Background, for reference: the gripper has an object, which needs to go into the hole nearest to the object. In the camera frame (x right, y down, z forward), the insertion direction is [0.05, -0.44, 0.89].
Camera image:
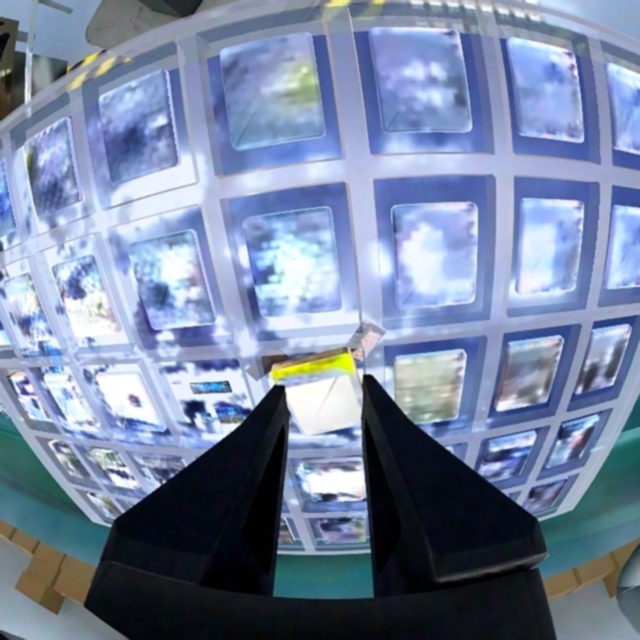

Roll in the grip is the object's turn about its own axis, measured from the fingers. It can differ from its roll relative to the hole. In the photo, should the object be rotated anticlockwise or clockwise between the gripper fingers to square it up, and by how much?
It should be rotated 17° clockwise between the fingers.
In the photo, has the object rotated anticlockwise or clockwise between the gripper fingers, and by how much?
It has rotated 17° anticlockwise between the fingers.
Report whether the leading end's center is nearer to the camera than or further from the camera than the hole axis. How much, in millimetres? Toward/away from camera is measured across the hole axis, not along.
Nearer, 8.7 mm
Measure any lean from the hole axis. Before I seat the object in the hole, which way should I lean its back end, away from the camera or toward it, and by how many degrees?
Toward the camera, by 3 degrees.
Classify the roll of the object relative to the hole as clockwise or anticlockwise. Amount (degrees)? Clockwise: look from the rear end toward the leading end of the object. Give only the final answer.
Anticlockwise, 11°
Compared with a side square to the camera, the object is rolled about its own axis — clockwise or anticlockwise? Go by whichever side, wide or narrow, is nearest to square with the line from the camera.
Anticlockwise
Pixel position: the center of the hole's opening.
(317, 406)
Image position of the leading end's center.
(324, 390)
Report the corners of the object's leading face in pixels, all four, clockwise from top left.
(270, 363), (348, 344), (371, 413), (303, 427)
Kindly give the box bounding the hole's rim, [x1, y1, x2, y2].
[254, 347, 370, 449]
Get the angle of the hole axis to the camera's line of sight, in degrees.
41°
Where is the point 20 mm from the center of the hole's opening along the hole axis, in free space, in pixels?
(314, 447)
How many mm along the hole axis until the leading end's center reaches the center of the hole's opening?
1.5 mm
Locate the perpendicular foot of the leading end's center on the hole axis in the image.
(317, 408)
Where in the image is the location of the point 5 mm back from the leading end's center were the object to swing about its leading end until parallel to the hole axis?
(323, 399)
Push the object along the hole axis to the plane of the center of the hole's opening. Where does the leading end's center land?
(324, 387)
